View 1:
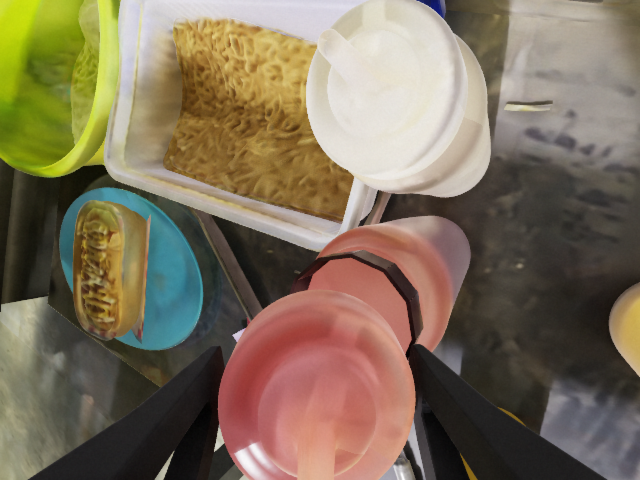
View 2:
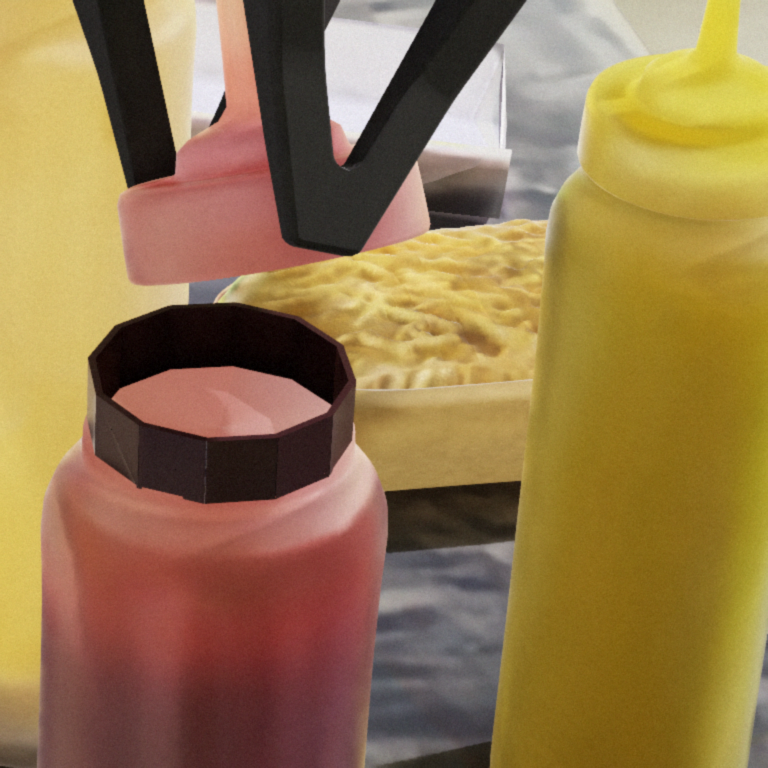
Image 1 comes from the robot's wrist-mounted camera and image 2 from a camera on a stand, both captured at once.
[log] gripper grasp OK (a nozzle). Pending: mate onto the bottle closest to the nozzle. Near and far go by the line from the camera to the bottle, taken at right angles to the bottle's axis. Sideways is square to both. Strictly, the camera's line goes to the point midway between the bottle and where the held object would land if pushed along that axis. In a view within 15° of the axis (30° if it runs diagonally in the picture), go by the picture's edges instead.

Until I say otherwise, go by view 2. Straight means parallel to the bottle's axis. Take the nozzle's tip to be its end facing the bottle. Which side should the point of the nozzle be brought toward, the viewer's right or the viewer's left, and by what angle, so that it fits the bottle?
The viewer's left, 13°
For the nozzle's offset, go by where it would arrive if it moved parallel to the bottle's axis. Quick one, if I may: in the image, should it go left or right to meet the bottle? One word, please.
left
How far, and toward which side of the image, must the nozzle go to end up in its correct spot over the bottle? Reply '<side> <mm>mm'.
left 10.0mm
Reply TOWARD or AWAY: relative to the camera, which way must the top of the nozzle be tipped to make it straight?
TOWARD
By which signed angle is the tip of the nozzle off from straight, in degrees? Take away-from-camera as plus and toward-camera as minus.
-23°
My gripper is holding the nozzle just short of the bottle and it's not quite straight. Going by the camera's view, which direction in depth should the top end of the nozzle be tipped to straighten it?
Toward the camera
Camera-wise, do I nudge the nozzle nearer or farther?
nearer
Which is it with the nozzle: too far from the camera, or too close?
Too far from the camera, 5.4 mm.
